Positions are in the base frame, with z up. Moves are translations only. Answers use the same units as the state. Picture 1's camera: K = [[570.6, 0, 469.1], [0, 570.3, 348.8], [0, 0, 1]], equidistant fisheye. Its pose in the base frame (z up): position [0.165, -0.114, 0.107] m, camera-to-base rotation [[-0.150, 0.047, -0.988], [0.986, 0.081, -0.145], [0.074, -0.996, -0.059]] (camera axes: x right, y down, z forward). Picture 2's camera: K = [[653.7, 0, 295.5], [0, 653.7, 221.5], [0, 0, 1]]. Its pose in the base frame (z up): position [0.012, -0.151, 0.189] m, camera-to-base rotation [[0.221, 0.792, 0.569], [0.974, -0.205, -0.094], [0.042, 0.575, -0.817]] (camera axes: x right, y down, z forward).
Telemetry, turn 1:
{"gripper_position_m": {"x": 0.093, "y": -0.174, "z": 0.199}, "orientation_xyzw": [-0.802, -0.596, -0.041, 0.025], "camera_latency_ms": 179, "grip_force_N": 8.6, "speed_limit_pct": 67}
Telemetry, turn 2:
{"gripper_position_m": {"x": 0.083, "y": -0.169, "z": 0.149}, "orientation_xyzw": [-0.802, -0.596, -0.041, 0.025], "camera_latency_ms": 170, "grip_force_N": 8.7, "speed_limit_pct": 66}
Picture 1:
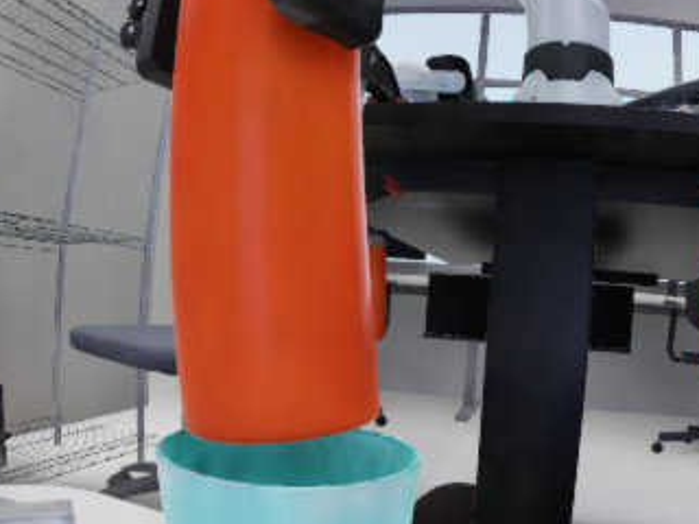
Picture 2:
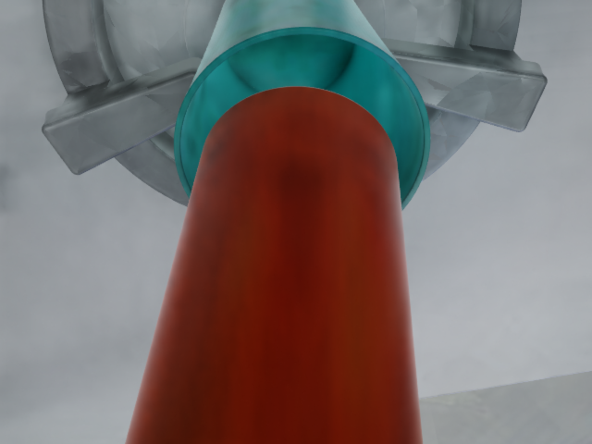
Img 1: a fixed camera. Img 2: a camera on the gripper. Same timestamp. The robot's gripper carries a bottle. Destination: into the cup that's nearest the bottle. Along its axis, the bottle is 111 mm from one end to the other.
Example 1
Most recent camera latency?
170 ms
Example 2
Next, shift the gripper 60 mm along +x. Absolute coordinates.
{"x": 0.143, "y": -0.169, "z": 0.149}
